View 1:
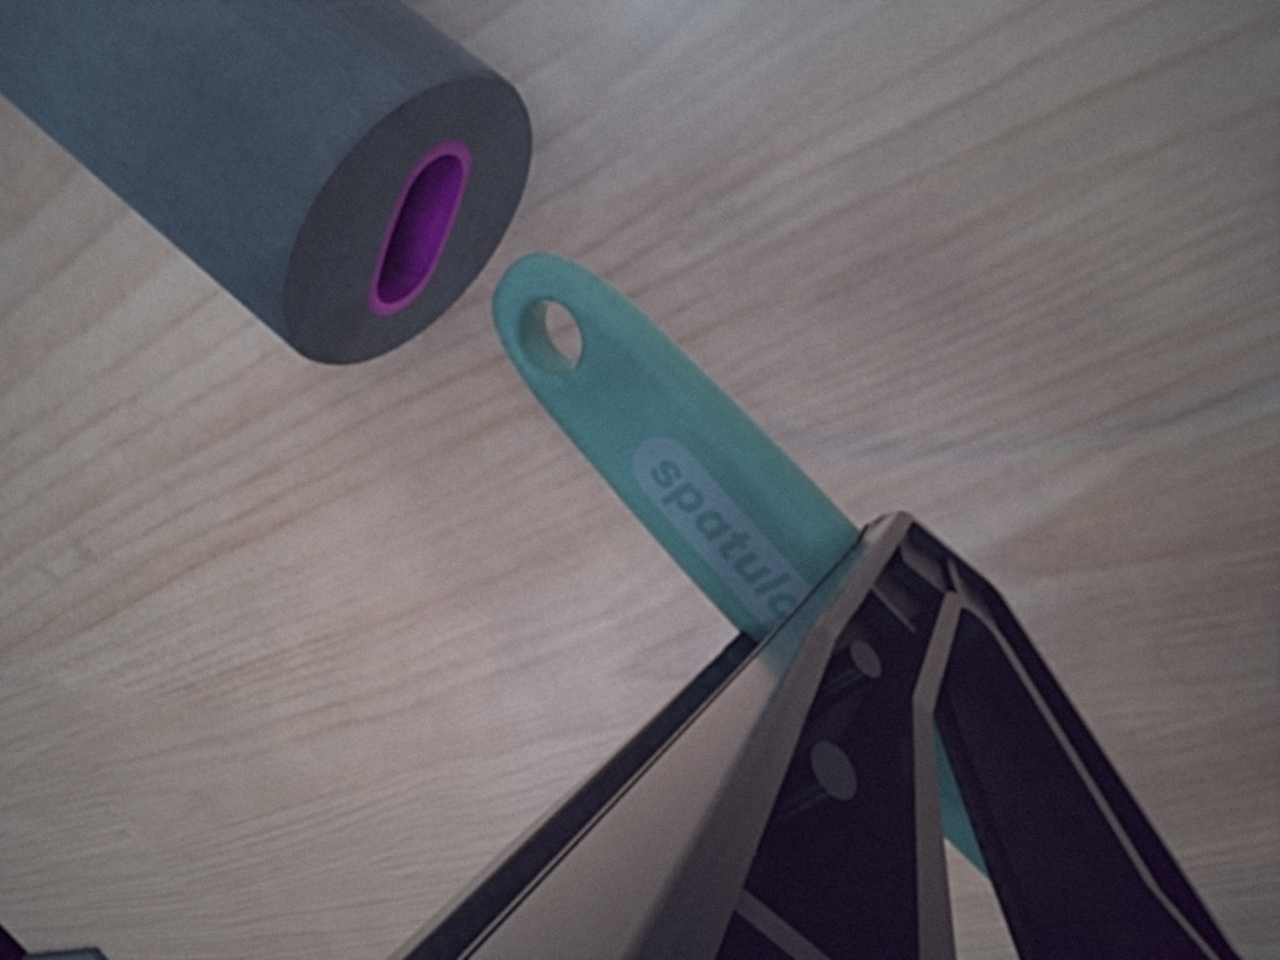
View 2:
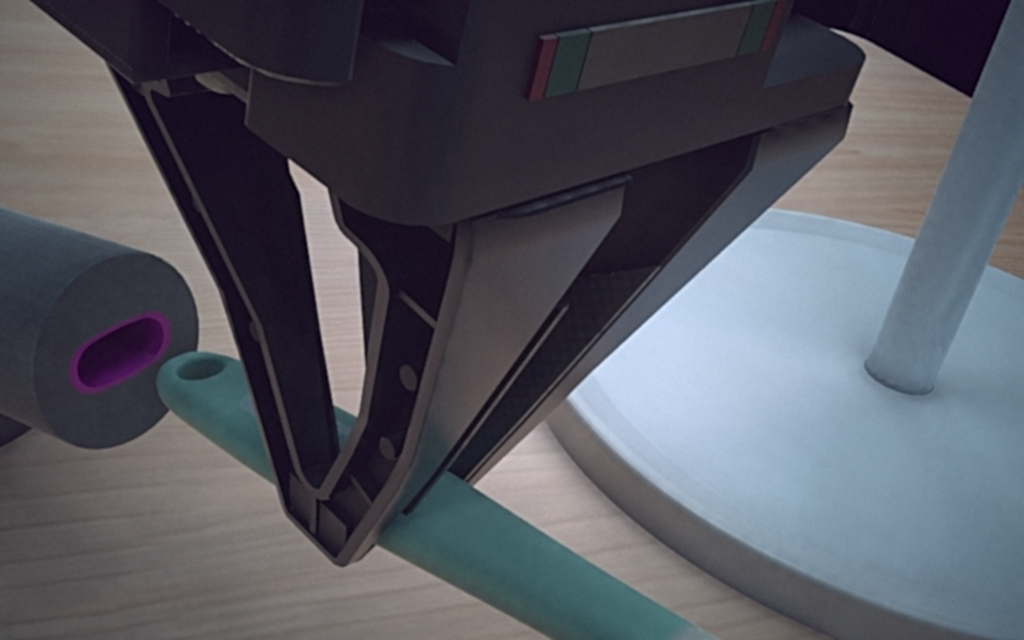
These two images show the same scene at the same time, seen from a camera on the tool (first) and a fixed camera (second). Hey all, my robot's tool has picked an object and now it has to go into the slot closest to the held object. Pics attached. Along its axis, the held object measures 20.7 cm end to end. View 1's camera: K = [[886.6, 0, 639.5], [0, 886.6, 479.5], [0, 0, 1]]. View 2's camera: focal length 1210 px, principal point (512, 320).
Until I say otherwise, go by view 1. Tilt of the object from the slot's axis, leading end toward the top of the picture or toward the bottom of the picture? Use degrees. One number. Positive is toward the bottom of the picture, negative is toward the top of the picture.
-8

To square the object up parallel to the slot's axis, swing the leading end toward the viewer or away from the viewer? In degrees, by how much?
5° away

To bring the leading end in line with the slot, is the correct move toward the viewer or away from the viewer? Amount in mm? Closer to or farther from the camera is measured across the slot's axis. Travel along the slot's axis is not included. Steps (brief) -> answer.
View 1: leading end at (507, 272), slot at (419, 232)
View 2: leading end at (175, 367), slot at (121, 352)
Let g be the gap along the axis, d the offset away from view 1's camera, and s the offset downward in view 1
s ≈ -2.6 mm
In view 1 it looks 8.9 mm out along the axis: 0.87 g + 0.49 d + 0.01 s = 8.9
In view 2 it looks -0.8 mm across the axis (down is positive): 0.99 d + 0.15 s = -0.8
Solving: g = 10.5 mm, d = -0.4 mm
=> 0.4 mm away

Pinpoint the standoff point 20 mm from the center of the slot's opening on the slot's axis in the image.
(563, 350)

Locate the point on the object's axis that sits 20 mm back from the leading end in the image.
(642, 416)

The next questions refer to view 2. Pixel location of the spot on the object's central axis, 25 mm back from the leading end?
(263, 418)

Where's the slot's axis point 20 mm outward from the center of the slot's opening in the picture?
(202, 383)

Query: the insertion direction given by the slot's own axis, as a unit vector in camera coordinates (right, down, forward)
[-0.82, -0.24, 0.52]

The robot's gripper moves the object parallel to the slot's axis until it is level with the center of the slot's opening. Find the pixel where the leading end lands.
(134, 351)

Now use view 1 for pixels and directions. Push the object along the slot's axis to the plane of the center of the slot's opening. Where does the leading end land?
(433, 211)

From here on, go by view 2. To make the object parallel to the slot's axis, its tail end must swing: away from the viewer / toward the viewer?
away

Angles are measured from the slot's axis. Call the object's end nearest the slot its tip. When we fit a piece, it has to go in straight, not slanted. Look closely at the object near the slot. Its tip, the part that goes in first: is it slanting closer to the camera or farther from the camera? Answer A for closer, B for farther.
B
